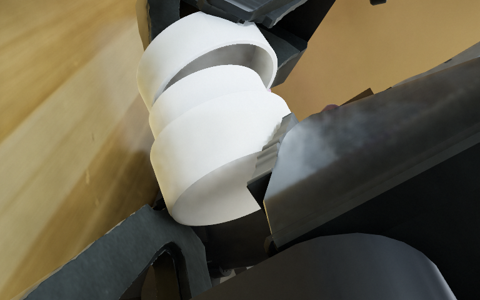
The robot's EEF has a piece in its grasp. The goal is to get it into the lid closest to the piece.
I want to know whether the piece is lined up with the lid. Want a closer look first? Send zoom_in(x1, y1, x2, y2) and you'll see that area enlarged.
zoom_in(90, 0, 320, 230)
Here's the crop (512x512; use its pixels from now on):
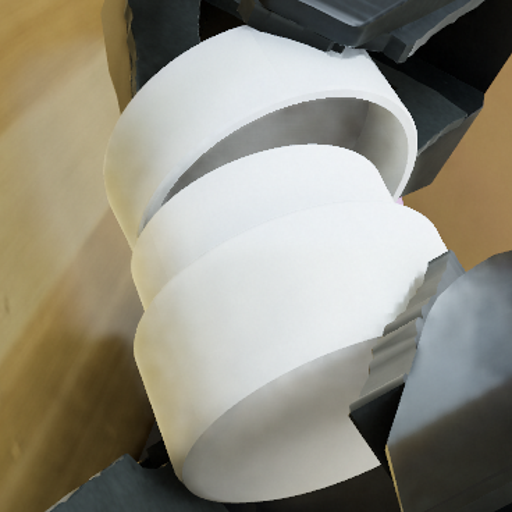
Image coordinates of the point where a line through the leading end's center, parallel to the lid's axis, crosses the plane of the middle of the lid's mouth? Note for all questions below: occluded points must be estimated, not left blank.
[254, 223]
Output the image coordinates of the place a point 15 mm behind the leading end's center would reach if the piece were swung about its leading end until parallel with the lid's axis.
[322, 344]
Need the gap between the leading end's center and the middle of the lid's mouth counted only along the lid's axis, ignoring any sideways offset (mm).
1.8
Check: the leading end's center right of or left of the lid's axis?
Left
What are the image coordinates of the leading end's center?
[260, 236]
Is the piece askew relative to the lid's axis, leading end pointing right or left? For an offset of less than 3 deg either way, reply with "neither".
Right
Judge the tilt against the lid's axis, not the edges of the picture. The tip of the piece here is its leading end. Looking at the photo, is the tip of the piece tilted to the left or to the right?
To the right.
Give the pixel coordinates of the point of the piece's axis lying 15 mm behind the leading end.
[311, 350]
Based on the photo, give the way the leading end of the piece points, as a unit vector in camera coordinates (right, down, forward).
[-0.37, -0.82, 0.43]
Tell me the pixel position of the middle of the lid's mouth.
[283, 205]
